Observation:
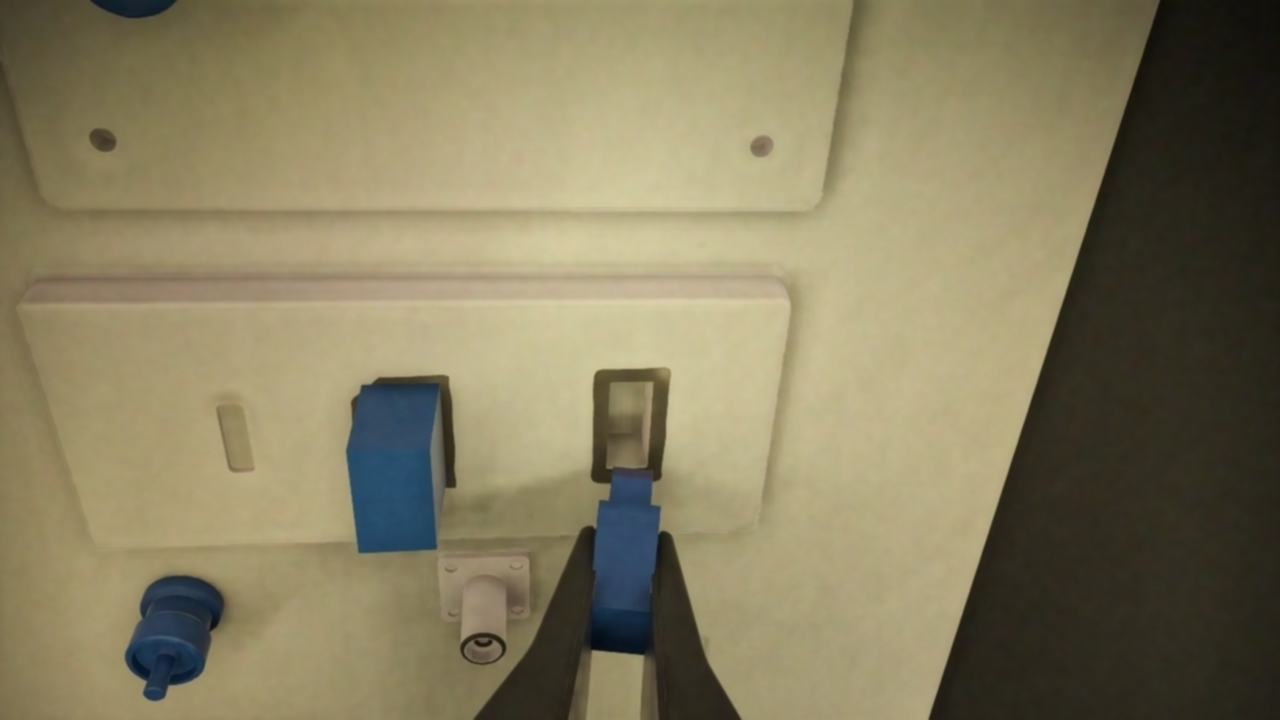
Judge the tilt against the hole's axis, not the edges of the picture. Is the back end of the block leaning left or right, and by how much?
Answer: Left, 9°
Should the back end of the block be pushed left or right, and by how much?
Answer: Right, 9°
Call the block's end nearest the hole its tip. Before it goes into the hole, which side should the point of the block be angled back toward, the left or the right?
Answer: It should be angled back toward the left.
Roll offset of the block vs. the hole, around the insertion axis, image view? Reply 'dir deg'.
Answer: cw 2
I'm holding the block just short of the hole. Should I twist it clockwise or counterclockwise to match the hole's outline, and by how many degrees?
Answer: Counterclockwise, 2 degrees.
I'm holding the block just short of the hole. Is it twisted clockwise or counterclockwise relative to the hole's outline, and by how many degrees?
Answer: Clockwise, 2 degrees.
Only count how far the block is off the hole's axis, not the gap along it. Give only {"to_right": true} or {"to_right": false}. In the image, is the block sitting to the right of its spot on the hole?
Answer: {"to_right": false}
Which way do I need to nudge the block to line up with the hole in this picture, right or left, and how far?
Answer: Right, 2 mm
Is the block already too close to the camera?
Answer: No
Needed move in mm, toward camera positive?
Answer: 10 mm
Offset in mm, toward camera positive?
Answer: -10 mm
